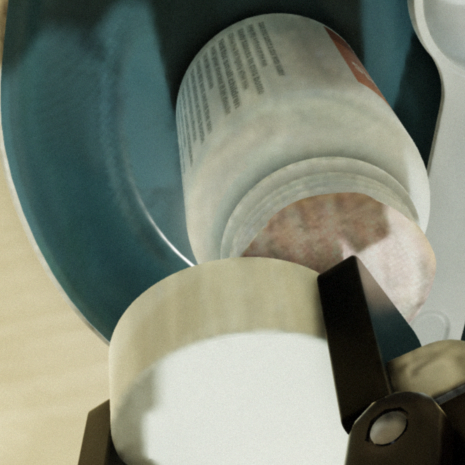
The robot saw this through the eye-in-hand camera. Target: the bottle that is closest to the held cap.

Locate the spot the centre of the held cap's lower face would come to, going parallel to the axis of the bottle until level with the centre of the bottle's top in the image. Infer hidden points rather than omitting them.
(229, 316)

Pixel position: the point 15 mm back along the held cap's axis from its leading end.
(245, 420)

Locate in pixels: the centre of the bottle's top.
(332, 282)

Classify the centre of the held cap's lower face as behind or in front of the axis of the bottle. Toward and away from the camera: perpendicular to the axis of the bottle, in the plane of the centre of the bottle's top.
behind

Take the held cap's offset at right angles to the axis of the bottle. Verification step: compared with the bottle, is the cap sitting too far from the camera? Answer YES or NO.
YES

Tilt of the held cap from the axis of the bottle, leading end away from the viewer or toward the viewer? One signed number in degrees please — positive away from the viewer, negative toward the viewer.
-9

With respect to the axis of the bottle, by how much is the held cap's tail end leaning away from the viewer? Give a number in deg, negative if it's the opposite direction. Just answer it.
9

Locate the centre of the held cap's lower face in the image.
(235, 353)

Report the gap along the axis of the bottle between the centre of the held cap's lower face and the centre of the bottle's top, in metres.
0.011 m

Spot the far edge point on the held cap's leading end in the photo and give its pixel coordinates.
(259, 428)
